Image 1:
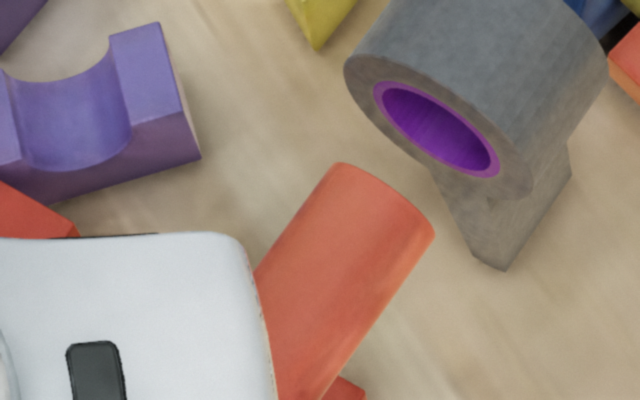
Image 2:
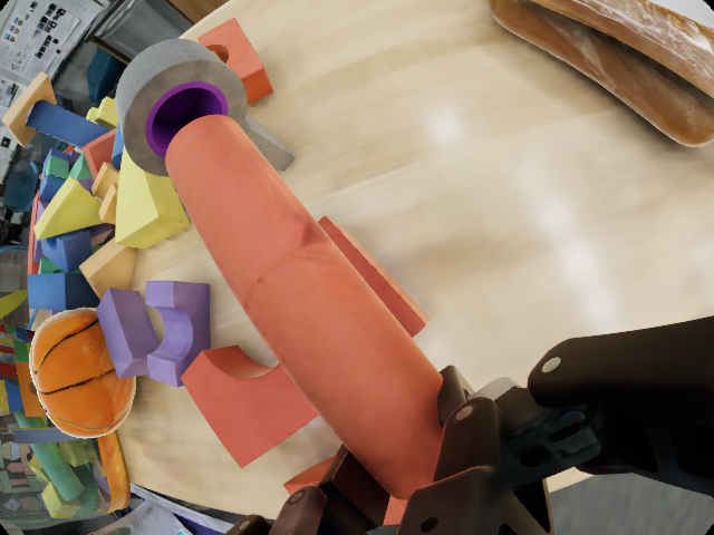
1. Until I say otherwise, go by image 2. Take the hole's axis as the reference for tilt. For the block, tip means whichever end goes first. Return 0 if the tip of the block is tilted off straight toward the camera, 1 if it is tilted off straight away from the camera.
0
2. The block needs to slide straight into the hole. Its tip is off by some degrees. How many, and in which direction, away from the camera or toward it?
4 degrees, toward the camera.
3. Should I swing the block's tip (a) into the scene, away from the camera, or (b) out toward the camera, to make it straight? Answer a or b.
a
